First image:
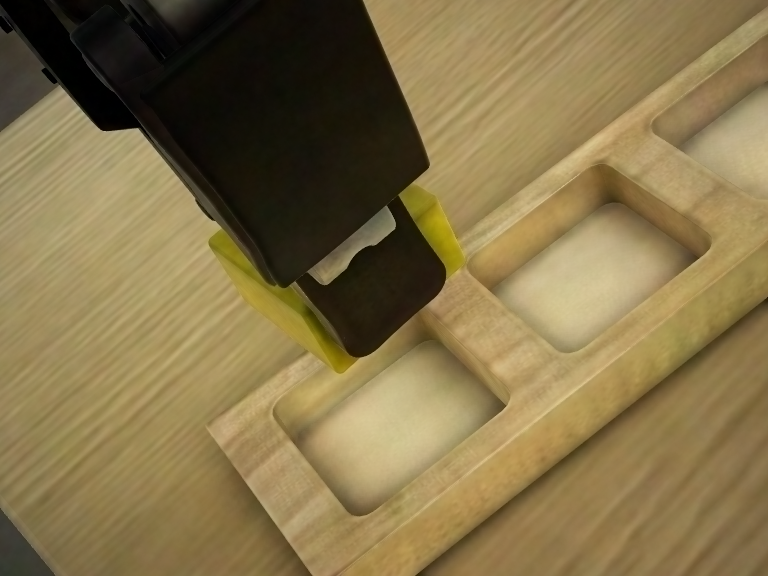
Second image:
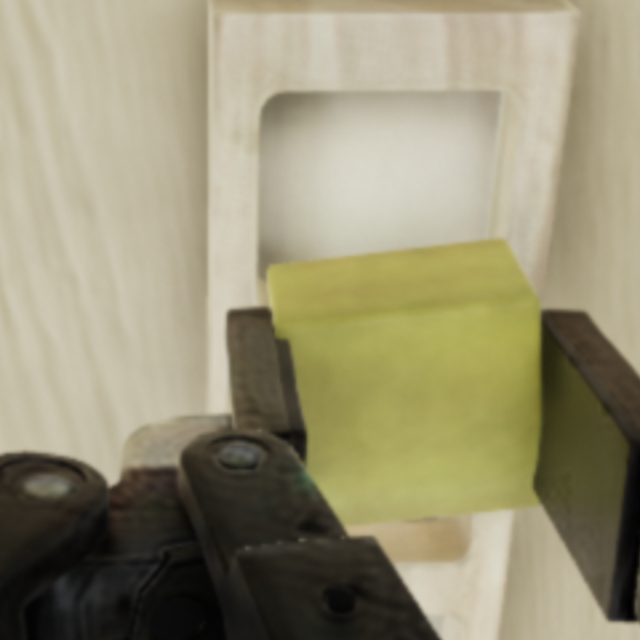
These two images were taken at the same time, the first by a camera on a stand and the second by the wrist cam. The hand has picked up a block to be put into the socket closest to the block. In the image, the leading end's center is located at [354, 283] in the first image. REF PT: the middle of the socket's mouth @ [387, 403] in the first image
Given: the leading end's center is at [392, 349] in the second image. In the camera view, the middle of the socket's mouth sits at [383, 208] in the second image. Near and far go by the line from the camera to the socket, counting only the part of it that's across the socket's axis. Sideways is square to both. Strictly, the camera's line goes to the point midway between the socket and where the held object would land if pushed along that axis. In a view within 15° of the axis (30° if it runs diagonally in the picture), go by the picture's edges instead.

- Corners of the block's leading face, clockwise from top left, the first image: [244, 302], [365, 198], [469, 262], [341, 378]
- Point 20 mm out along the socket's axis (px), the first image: [349, 339]
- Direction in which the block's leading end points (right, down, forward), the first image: [0.35, 0.65, 0.68]
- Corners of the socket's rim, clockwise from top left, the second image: [260, 91], [525, 90], [496, 316], [252, 317]
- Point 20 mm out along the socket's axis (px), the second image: [407, 265]
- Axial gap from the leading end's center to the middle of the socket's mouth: 34.4 mm
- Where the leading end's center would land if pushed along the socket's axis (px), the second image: [353, 239]
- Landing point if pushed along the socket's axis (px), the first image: [419, 399]
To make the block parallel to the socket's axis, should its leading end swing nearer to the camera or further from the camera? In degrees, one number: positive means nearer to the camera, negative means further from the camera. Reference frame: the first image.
1.1
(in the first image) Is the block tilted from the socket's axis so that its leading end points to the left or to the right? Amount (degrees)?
Left, 0.3°
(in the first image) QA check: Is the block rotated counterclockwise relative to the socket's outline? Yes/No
Yes
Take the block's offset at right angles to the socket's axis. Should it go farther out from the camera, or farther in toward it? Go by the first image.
Farther out from the camera, 3.4 mm.
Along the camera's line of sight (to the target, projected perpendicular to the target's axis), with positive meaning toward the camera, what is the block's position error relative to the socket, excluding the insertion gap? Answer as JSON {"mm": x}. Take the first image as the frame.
{"mm": 3.4}
